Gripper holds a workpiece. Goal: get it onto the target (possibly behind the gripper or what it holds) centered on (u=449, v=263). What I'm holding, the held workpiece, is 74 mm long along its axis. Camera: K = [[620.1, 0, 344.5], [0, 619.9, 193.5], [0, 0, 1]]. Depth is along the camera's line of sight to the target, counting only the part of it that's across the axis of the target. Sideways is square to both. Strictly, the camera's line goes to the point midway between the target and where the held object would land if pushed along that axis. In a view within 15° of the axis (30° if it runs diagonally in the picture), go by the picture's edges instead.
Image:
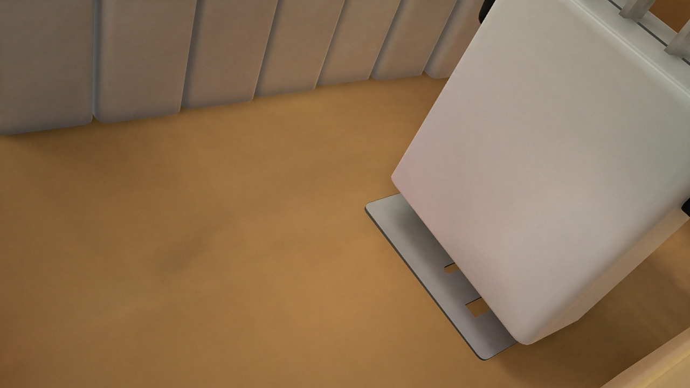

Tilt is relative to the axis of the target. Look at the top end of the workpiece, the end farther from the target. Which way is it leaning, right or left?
Right
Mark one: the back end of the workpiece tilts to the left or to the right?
right
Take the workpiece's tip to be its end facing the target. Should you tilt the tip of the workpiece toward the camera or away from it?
away
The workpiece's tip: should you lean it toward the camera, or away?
away
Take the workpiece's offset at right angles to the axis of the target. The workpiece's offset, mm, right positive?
4 mm
